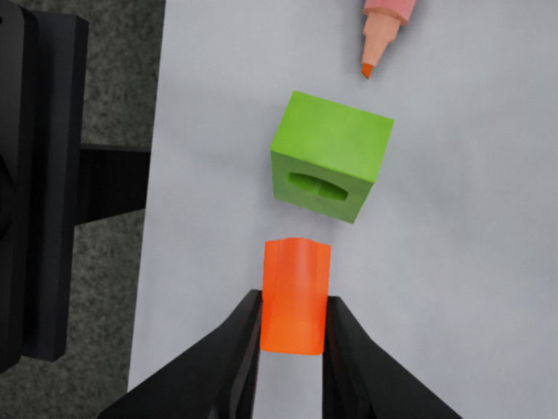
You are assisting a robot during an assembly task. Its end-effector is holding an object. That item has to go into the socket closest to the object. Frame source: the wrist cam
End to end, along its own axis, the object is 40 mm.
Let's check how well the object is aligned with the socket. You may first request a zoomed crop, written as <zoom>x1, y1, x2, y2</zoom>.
<zoom>140, 99, 460, 419</zoom>
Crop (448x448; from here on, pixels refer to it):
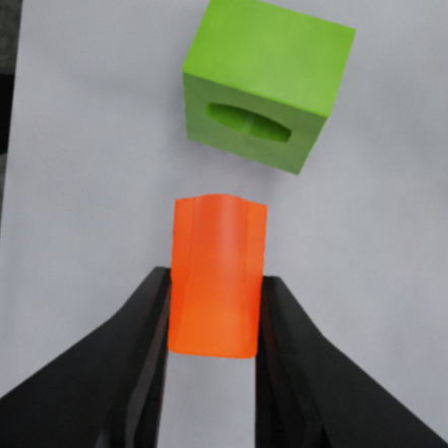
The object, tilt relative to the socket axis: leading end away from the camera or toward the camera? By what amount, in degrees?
Toward, 15°
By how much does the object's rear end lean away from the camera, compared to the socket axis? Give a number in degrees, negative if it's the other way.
15
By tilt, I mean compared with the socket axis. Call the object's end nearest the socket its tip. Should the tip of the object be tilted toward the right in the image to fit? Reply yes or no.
yes
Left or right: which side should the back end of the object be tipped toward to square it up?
Left
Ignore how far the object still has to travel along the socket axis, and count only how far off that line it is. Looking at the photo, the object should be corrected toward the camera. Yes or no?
No
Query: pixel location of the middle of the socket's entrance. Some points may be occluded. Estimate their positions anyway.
x=247, y=122
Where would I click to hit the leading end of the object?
x=221, y=194
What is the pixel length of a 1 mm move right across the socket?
3.4
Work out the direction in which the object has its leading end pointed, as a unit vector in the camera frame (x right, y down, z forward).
[0.07, -1.00, 0.07]
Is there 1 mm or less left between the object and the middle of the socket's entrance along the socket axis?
No
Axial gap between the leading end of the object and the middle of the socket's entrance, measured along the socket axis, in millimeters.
25.4 mm
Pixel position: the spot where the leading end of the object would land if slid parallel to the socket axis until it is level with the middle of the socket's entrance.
x=251, y=111
